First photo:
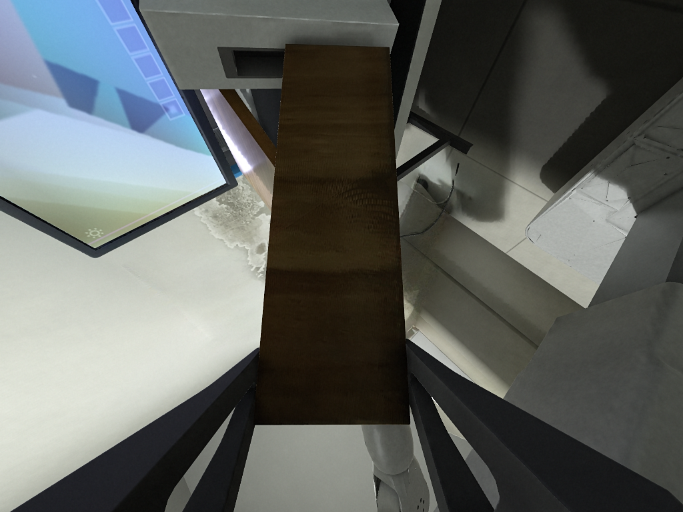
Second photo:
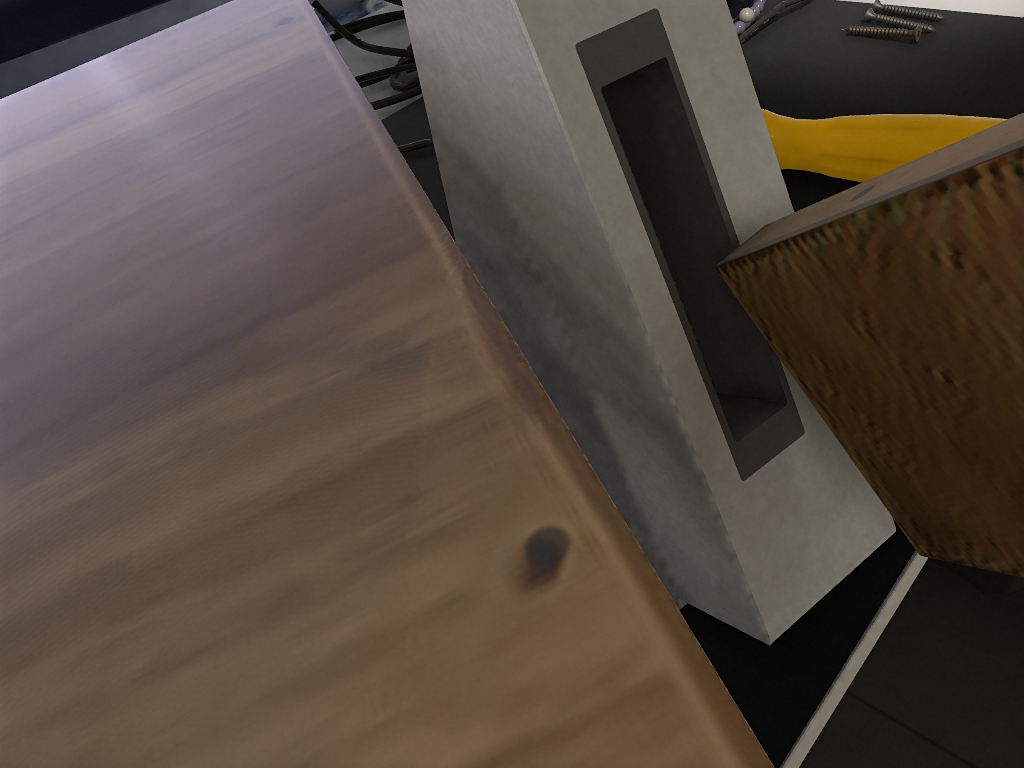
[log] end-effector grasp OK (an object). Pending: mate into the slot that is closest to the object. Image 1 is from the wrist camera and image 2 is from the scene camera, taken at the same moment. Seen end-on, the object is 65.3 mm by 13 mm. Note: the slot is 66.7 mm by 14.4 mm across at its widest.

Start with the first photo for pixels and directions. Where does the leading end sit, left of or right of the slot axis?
right
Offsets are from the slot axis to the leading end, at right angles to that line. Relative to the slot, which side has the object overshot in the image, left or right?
Right
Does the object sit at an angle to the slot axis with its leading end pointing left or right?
right
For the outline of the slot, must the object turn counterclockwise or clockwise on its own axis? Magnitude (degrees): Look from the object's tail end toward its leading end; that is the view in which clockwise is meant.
clockwise, 8 degrees
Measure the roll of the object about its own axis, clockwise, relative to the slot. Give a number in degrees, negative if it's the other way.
-8
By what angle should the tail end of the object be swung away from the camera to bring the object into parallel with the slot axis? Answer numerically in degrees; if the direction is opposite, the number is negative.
-2
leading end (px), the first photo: (337, 56)
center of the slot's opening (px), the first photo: (286, 64)
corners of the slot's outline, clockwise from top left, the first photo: (230, 50), (335, 52), (333, 75), (237, 75)
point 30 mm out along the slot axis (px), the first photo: (294, 95)
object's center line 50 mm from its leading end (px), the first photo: (336, 120)
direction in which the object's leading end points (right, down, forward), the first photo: [0.01, -0.97, 0.23]
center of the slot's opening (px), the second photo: (702, 260)
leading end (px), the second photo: (843, 393)
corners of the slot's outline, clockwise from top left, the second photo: (599, 87), (666, 56), (788, 404), (735, 443)
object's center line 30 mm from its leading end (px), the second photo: (979, 384)
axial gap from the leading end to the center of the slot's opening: 10.3 mm
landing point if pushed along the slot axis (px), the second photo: (798, 387)
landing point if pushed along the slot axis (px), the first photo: (334, 46)
